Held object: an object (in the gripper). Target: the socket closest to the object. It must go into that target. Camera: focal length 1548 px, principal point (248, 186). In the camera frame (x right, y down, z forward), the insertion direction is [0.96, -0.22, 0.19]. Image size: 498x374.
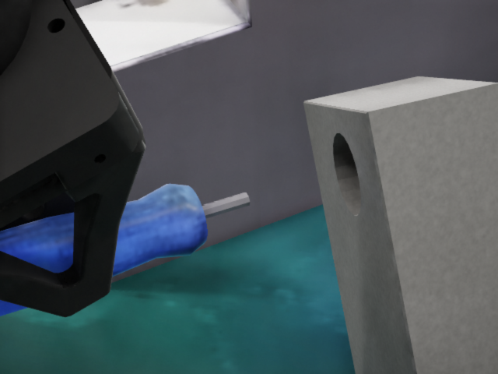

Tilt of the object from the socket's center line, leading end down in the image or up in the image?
Up
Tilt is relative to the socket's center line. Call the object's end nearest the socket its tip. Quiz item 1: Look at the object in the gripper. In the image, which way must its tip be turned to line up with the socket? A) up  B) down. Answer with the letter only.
B
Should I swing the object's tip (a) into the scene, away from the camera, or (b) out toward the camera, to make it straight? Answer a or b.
b
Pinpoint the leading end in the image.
(246, 198)
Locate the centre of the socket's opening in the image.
(346, 174)
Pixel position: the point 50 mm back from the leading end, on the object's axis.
(79, 249)
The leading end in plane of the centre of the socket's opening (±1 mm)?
No
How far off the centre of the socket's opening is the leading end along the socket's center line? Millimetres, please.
29.6 mm
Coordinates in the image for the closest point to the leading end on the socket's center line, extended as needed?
(246, 197)
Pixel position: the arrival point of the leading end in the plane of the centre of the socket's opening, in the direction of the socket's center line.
(346, 176)
